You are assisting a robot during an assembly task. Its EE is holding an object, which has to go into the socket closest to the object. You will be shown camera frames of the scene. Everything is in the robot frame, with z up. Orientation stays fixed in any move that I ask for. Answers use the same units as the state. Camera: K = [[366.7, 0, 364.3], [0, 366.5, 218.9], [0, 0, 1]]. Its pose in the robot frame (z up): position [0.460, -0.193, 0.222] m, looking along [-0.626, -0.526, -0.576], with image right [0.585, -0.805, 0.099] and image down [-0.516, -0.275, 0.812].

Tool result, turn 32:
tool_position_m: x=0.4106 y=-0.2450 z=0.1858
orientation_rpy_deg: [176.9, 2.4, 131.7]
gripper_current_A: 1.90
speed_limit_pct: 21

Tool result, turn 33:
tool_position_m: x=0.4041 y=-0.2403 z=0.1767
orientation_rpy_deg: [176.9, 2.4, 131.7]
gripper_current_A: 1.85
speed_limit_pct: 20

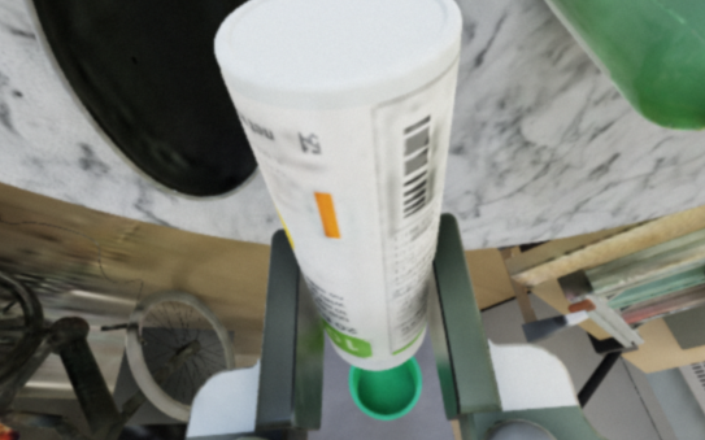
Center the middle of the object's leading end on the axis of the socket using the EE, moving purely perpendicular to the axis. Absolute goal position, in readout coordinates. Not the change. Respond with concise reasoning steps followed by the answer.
Now at x=0.4041 y=-0.2403 z=0.1767
Move by x=0.0002 y=-0.0003 z=-0.0004
x: 0.4041 + 0.0002 = 0.4043
y: -0.2403 - 0.0003 = -0.2406
z: 0.1767 - 0.0004 = 0.1763
So: x=0.4043 y=-0.2406 z=0.1763

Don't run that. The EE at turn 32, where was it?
x=0.4106 y=-0.2450 z=0.1858

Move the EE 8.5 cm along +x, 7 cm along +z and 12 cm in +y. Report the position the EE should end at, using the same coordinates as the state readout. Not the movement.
x=0.4891 y=-0.1203 z=0.2467
